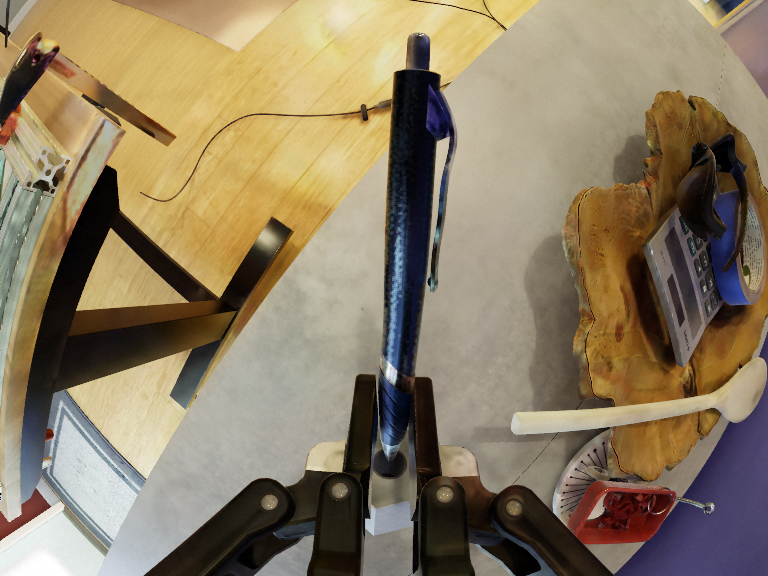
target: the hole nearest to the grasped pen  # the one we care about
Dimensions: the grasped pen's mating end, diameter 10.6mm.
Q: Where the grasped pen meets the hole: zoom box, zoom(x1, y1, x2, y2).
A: zoom(340, 400, 450, 510)
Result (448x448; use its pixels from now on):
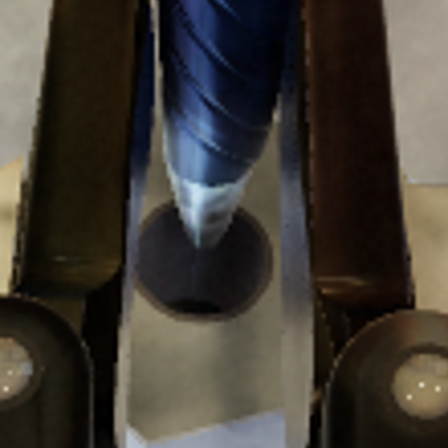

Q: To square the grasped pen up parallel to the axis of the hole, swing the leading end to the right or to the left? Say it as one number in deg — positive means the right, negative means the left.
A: -1.2

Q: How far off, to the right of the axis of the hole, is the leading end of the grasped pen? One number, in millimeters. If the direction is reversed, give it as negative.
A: 0.2

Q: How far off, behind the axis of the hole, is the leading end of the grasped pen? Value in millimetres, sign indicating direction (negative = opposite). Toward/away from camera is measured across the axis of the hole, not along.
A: 1.6

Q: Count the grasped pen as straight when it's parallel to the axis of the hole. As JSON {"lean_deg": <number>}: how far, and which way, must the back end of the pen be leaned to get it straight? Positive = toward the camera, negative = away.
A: {"lean_deg": 7.4}

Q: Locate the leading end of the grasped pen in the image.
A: [204, 238]

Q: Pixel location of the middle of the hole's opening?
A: [200, 258]

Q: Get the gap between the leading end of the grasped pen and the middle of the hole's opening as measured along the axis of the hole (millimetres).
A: 1.5

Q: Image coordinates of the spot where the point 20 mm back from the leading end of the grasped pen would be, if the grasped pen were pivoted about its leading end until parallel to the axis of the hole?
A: [217, 141]
